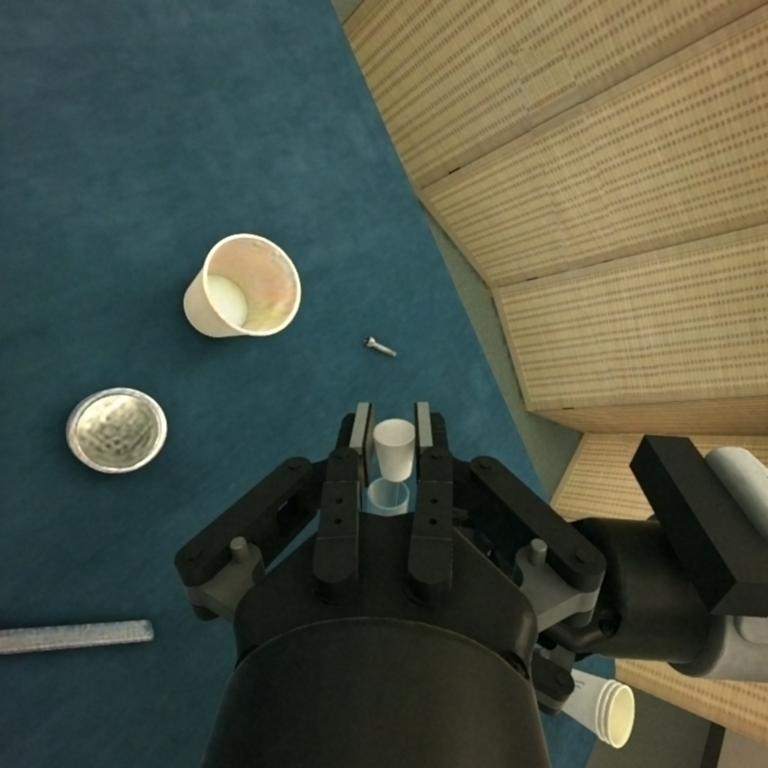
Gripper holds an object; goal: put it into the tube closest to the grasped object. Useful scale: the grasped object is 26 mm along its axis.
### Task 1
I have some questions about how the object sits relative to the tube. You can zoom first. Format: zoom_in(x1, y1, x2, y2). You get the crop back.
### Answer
zoom_in(340, 410, 450, 520)
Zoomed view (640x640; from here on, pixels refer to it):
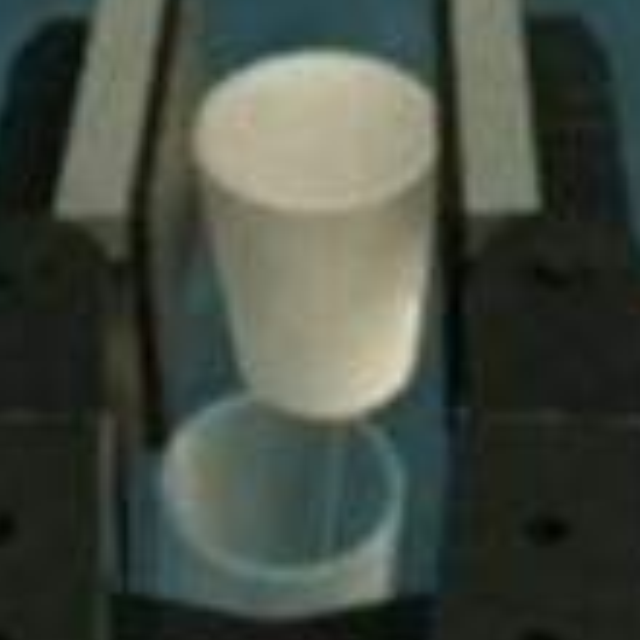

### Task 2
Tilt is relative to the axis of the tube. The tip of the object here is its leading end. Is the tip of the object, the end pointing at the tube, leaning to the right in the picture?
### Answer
Yes

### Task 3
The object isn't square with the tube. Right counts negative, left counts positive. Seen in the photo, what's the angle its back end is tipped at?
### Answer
5°

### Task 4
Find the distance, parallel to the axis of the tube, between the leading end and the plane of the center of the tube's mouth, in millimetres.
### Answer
5.8 mm

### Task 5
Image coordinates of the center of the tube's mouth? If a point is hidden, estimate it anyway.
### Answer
(282, 476)

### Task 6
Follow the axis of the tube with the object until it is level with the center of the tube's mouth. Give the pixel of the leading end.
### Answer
(322, 406)

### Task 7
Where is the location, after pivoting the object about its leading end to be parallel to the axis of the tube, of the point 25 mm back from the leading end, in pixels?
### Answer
(345, 146)

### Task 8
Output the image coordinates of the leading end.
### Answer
(326, 360)

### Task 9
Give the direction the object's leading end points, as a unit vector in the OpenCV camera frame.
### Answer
[0.04, 0.84, 0.54]

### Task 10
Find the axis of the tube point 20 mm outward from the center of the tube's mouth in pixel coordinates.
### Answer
(295, 311)

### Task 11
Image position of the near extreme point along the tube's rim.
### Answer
(274, 562)

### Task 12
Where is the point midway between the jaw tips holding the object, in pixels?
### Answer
(312, 97)

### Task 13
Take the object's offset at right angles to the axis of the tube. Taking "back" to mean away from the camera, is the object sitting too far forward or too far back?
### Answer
too far back

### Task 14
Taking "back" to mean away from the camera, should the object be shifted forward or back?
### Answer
forward

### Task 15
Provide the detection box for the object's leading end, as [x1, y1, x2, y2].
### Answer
[239, 300, 413, 423]
